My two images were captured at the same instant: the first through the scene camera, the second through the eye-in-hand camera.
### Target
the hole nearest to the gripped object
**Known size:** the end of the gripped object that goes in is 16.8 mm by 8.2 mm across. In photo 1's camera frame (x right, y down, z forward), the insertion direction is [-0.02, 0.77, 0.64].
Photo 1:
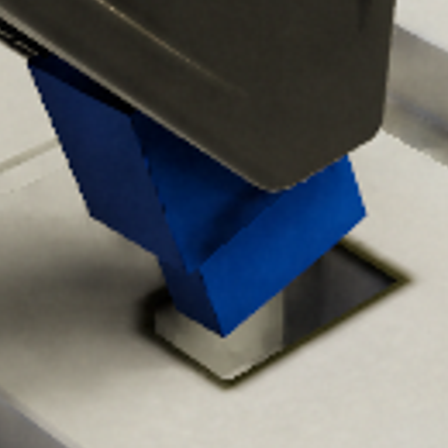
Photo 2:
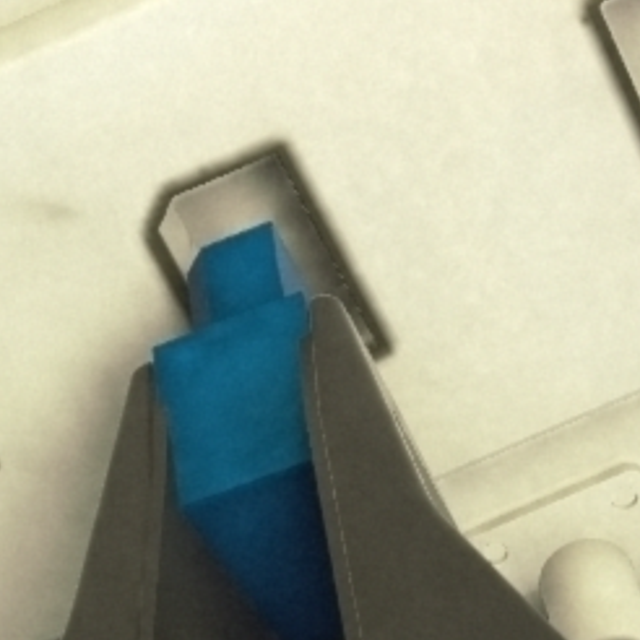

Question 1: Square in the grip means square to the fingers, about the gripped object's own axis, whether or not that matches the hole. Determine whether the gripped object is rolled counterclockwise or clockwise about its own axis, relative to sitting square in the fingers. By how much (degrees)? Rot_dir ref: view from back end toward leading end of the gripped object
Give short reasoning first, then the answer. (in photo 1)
Across its leading end, its midline runs from (192, 321) to (334, 198)
Square in the fingers, that would run from (194, 322) to (332, 197)
So it's rolled about 2° clockwise
Answer: Clockwise, 2°
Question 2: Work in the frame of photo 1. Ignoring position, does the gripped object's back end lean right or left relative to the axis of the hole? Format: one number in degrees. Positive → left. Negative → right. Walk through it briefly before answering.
Leading end at (264, 258)
10 mm back along its center line: (234, 167)
If it were straight, that would be at (266, 155)
The difference has a component of 31.9 px left
At about 12.68 px/mm, that's 31.9 / 12.68 = 2.5 mm
Its back end leans asin(2.5 / 10) = 14° that way, so its leading end points right
Answer: +14
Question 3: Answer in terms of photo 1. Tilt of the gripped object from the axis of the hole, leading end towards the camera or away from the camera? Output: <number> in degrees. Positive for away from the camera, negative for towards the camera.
+7
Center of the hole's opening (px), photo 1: (266, 297)
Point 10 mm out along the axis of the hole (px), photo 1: (268, 196)
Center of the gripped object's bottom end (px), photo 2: (263, 304)
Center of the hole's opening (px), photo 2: (262, 280)
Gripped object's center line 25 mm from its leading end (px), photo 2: (305, 551)
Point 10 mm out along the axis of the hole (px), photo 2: (274, 343)
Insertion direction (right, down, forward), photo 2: [-0.06, -0.44, 0.90]
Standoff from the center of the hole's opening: 3.7 mm
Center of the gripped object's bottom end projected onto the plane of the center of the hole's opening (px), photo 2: (258, 282)
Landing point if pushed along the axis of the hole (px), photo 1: (263, 295)
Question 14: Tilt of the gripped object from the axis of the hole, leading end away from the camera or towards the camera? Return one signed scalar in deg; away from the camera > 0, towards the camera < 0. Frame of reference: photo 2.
-16
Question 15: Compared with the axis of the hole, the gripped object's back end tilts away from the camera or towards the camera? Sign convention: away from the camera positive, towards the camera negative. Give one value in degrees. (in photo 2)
+16
